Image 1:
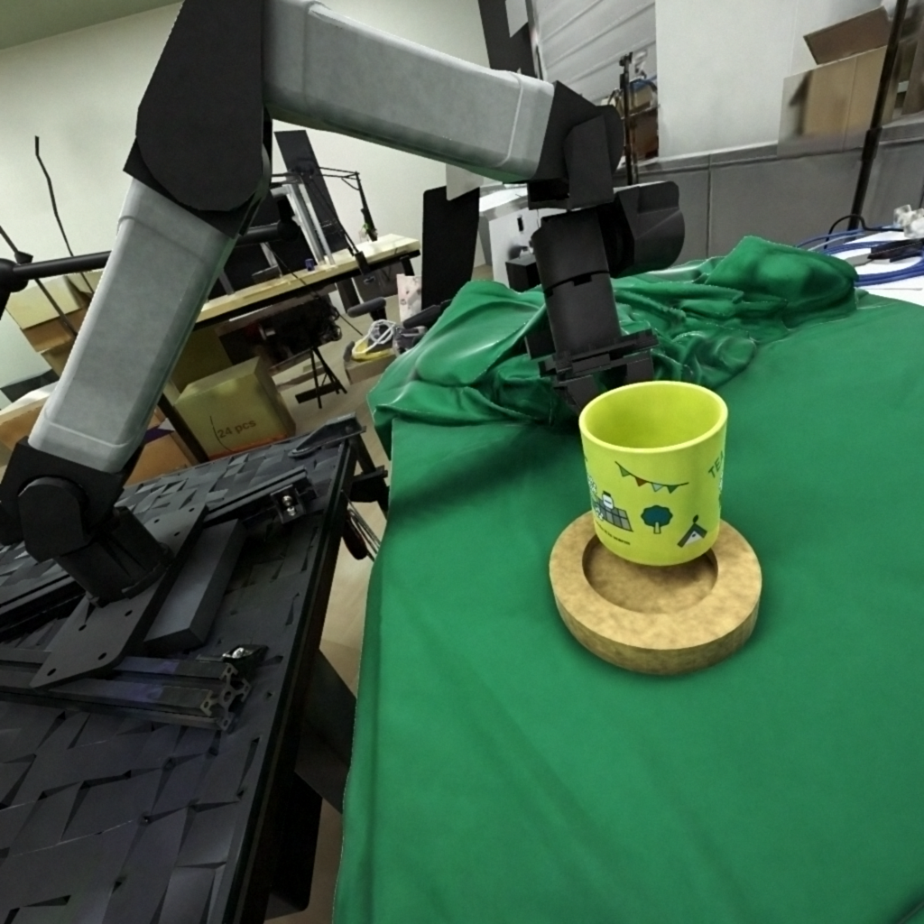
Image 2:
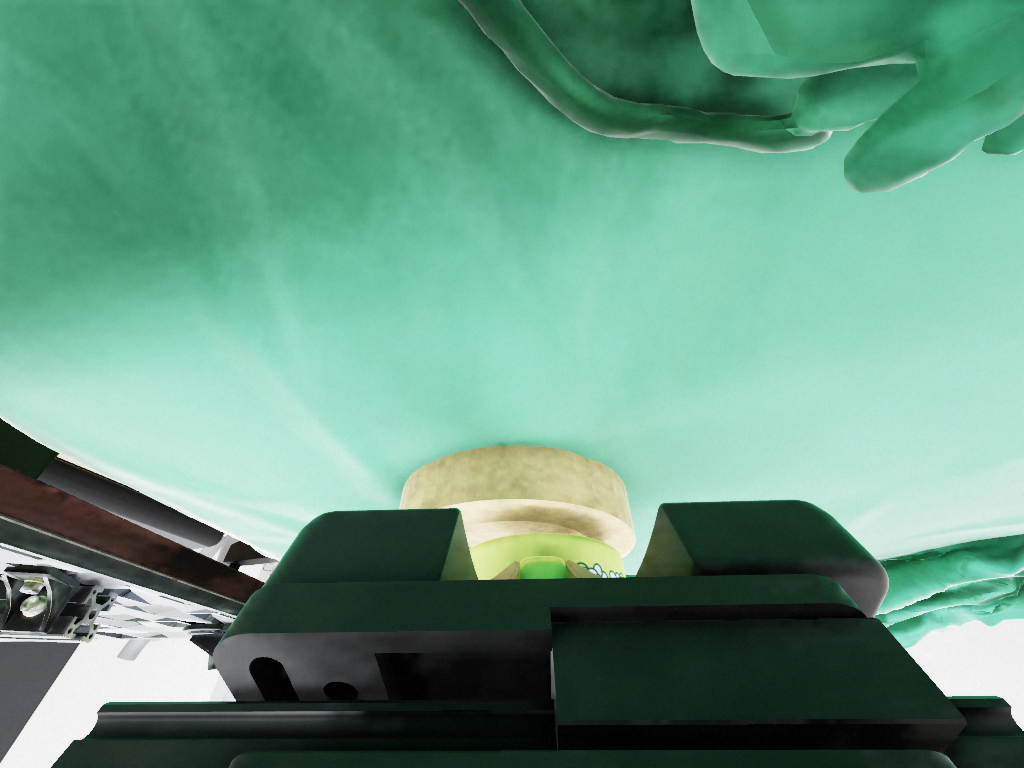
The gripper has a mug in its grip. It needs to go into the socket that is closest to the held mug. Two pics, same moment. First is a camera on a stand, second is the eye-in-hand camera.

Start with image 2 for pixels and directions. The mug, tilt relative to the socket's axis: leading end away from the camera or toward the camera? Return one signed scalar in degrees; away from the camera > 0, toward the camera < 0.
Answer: 0
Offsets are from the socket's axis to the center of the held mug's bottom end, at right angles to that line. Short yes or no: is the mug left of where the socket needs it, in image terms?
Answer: No
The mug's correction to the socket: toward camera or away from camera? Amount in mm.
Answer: Away from camera, 22 mm.
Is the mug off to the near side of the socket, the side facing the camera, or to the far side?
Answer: near
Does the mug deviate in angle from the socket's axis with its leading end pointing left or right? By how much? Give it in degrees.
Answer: 0°
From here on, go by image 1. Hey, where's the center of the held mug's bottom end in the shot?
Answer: [653, 524]
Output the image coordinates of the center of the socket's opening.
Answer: [646, 560]
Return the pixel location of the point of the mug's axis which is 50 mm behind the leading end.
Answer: [651, 470]
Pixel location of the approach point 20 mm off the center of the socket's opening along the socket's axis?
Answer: [644, 541]
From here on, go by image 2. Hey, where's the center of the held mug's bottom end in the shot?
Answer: [539, 560]
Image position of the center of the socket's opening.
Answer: [514, 550]
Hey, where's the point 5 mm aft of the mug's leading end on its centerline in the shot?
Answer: [539, 570]
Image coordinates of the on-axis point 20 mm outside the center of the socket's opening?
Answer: [514, 587]
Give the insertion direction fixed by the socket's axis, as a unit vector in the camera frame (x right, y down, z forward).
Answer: [0.00, -0.76, 0.65]
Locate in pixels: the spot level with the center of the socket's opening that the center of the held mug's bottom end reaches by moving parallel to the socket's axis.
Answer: [538, 536]
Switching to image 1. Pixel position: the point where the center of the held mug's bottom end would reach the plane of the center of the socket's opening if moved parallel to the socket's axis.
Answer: [654, 536]
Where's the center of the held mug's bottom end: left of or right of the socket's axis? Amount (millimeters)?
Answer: Right, 6 mm
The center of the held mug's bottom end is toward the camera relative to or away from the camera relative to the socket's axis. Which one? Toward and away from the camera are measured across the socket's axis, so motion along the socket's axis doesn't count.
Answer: Away
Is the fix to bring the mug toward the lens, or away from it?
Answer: Toward the lens, 25 mm.
